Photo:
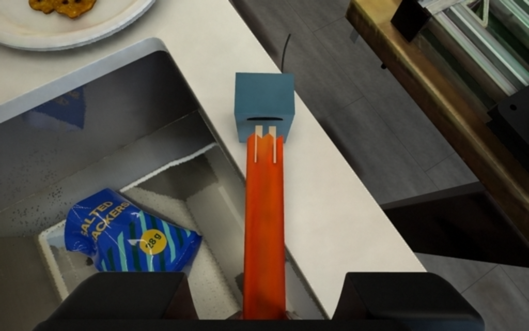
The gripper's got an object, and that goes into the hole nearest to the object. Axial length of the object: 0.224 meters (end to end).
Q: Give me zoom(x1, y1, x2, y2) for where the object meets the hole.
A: zoom(190, 70, 380, 260)
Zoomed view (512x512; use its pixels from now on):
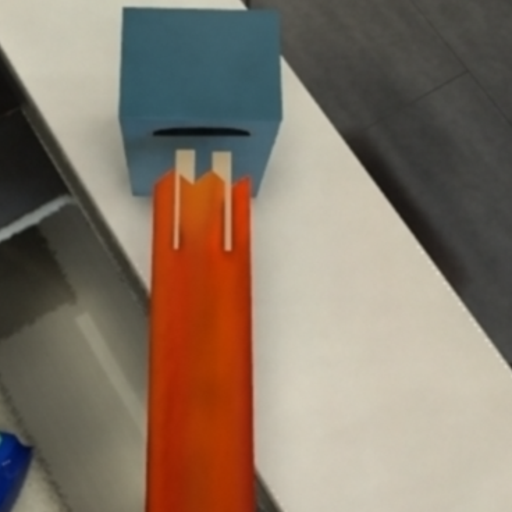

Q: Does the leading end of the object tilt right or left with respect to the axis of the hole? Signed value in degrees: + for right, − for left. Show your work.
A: Leading end at (203, 152)
50 mm back along its center line: (202, 336)
If it were straight, that would be at (203, 336)
The difference has a component of 1.9 px left
At about 4.0 px/mm, that's 1.9 / 4.0 = 0.5 mm
Its tail end leans asin(0.5 / 50) = 1° that way, so its leading end points right
So: 1
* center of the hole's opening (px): (201, 131)
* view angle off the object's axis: 65°
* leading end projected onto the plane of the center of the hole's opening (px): (203, 134)
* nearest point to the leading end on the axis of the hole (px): (201, 150)
